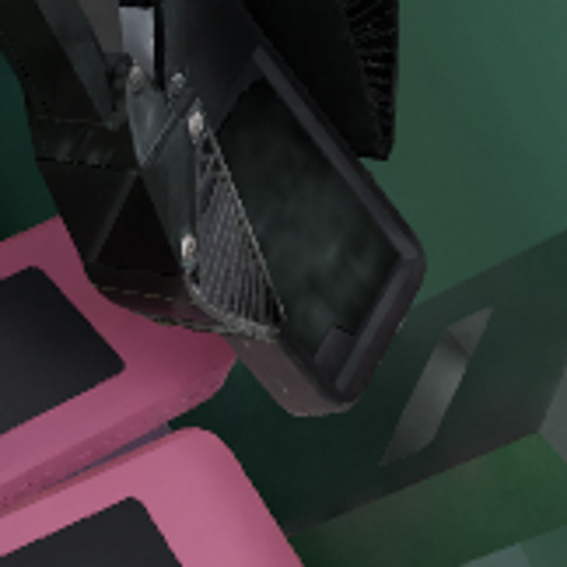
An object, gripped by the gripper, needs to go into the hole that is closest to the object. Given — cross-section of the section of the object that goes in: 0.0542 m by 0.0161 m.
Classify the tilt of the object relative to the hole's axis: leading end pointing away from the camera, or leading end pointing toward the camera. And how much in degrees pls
away, 10 degrees

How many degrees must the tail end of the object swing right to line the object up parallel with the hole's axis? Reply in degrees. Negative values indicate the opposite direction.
-2

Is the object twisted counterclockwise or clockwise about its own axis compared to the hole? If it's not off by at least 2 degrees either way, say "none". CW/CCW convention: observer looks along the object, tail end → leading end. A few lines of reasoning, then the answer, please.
Across its leading end, its midline runs from [333, 417] to [409, 279]
Matched to the hole, that would run from [348, 414] to [394, 283]
So it's rolled about 12° clockwise
Answer: clockwise
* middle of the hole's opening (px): [437, 384]
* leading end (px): [372, 347]
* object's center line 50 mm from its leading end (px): [251, 196]
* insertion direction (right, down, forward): [0.66, 0.67, 0.34]
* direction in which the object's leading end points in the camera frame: [0.60, 0.61, 0.51]
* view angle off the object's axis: 60 degrees
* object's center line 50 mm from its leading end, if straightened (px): [237, 191]
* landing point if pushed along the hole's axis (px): [422, 405]
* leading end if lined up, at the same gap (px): [387, 326]
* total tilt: 10 degrees
